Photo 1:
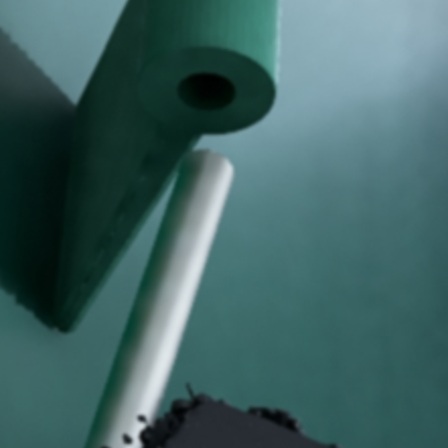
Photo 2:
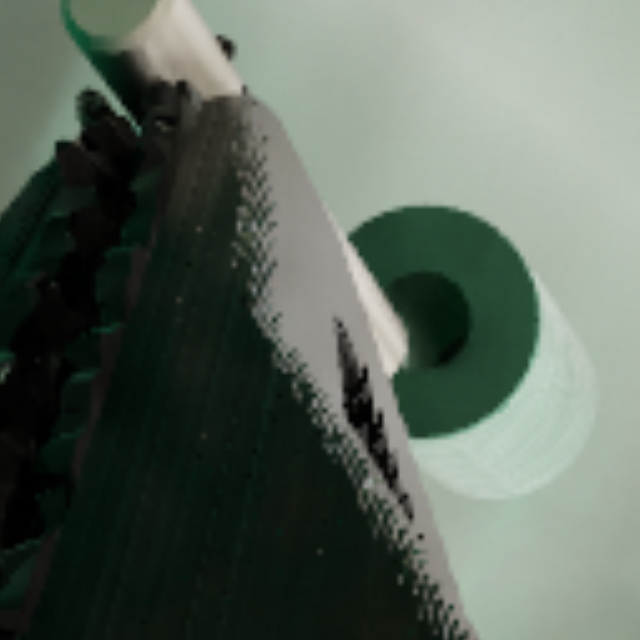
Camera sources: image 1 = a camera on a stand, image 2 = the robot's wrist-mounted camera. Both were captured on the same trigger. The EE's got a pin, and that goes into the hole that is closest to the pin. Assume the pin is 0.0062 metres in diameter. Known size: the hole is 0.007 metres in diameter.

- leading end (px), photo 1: (209, 163)
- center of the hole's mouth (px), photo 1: (206, 91)
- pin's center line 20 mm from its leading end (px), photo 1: (165, 296)
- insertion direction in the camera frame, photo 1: [0.09, -0.78, 0.63]
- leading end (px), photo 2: (363, 348)
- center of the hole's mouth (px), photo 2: (422, 320)
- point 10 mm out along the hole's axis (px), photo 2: (399, 297)
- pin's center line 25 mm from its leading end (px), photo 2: (265, 209)
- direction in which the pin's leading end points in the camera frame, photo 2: [0.22, 0.41, 0.88]
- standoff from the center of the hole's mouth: 7.5 mm
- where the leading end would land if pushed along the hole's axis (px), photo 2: (381, 364)
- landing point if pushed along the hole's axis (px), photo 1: (212, 113)
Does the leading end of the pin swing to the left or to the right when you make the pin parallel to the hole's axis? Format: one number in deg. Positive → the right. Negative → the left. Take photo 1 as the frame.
-11
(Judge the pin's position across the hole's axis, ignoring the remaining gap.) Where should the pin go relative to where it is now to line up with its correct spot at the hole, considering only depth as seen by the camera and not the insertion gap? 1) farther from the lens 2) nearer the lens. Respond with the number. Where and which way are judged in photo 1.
2
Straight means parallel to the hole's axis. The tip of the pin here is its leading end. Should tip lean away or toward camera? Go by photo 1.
toward
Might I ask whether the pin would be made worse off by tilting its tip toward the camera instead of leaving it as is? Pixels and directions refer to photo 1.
No
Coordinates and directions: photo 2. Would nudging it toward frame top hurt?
No
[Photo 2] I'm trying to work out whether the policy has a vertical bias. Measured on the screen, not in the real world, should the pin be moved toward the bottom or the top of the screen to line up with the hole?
Top
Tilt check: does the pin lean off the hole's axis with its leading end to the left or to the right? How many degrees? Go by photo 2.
4° right
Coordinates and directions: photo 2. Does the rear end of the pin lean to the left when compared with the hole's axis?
yes
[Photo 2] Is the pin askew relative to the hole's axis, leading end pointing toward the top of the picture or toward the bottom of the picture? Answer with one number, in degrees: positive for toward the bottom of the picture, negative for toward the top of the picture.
11
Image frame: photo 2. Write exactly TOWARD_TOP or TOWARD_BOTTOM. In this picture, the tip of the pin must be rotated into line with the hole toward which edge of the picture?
TOWARD_TOP
